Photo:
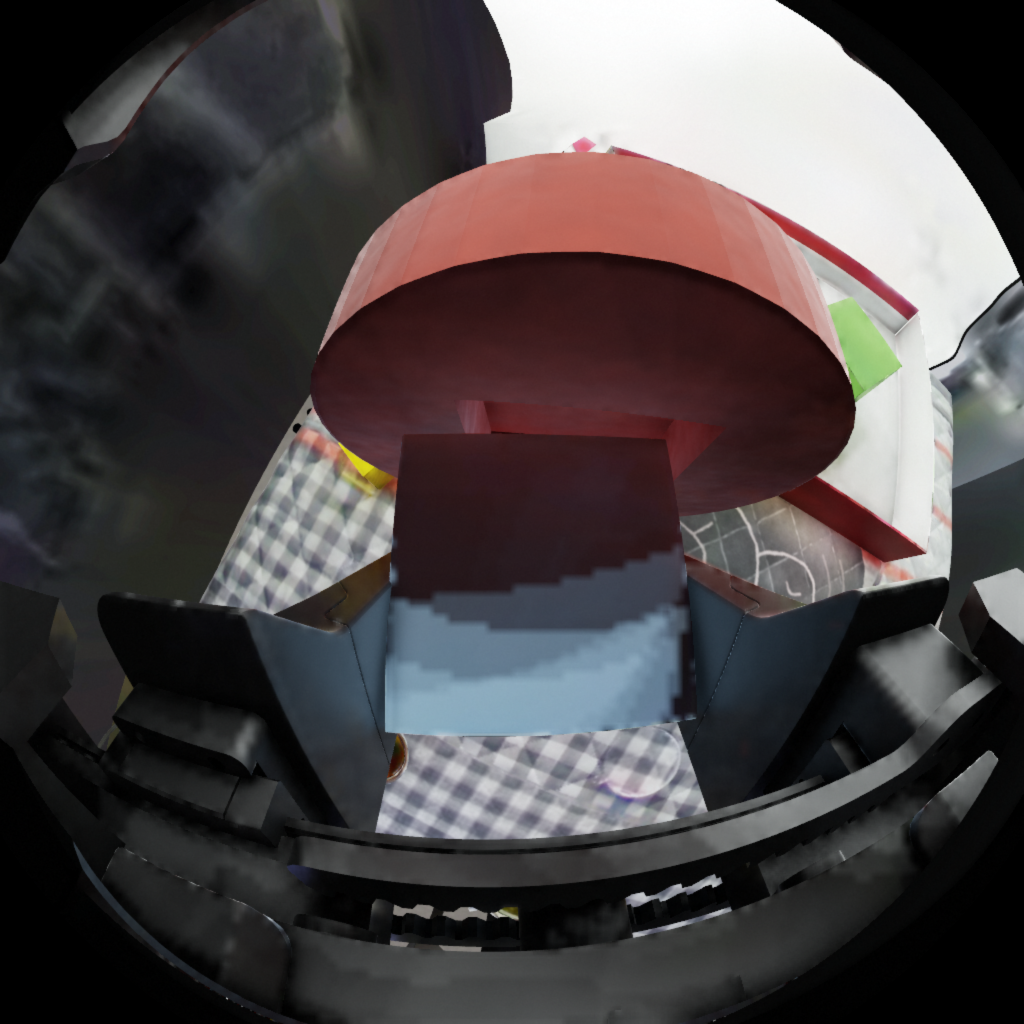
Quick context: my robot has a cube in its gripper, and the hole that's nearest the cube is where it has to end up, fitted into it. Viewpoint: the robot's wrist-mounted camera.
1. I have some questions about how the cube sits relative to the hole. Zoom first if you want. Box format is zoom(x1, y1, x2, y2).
zoom(160, 170, 780, 790)
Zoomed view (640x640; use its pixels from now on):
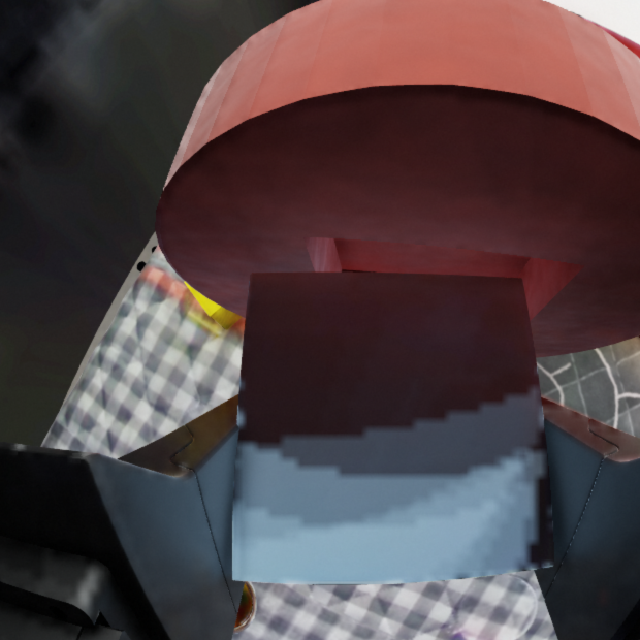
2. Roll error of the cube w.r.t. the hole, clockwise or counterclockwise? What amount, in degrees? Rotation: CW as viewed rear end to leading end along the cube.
clockwise, 5°
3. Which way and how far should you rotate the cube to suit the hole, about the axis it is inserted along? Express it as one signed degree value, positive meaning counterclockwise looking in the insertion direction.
+5°
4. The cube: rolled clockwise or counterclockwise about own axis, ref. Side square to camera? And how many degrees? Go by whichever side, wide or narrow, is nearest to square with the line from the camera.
clockwise, 5°
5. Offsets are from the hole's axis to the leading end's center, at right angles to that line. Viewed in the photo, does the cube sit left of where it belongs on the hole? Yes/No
Yes
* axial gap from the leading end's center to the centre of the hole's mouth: 8.1 mm
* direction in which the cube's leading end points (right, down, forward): [-0.01, -0.94, 0.34]
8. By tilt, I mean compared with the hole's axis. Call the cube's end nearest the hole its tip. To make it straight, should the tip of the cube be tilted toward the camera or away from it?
The tip should be tilted 7° toward the camera.
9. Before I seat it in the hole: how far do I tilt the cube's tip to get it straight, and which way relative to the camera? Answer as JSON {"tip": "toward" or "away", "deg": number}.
{"tip": "toward", "deg": 7}
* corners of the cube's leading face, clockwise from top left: (247, 272), (524, 276), (459, 363), (284, 363)
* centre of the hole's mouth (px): (433, 299)
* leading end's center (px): (379, 328)
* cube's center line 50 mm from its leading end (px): (384, 520)
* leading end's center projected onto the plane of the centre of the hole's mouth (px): (382, 300)
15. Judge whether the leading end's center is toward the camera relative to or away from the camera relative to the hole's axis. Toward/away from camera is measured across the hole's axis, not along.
away
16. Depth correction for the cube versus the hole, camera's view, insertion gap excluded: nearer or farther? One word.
nearer
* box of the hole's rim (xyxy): [300, 236, 586, 339]
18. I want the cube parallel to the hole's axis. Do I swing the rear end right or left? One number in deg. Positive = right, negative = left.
-7
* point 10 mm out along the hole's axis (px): (431, 335)
